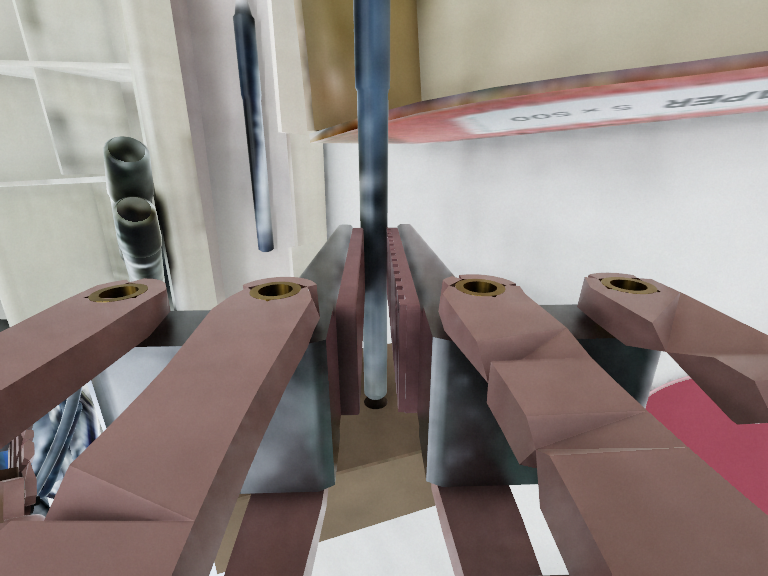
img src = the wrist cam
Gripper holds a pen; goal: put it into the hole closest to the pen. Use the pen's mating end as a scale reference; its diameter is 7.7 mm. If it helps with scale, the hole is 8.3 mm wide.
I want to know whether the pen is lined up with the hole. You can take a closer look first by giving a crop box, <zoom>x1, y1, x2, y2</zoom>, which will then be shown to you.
<zoom>300, 300, 450, 450</zoom>
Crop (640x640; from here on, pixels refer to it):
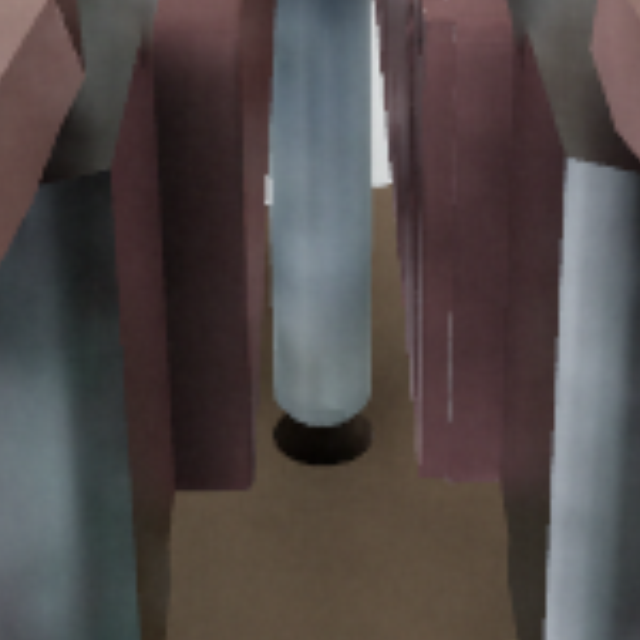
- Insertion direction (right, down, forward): [-0.01, 0.94, 0.35]

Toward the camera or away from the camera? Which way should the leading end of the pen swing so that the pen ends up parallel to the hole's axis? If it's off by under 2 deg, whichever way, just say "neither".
Toward
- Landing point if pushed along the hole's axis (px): x=322, y=452
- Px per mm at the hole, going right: 12.0
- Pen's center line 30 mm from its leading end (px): x=319, y=75
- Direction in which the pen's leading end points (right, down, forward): [0.00, 0.91, 0.42]
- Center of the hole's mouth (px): x=323, y=433
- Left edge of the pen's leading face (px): x=274, y=401
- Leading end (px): x=322, y=401
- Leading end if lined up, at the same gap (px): x=323, y=383
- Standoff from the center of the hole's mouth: 5.0 mm

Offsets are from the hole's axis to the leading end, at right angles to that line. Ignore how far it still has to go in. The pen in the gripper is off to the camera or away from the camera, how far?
To the camera, 2.5 mm.

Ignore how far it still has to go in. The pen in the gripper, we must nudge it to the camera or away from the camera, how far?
Away from the camera, 2.5 mm.
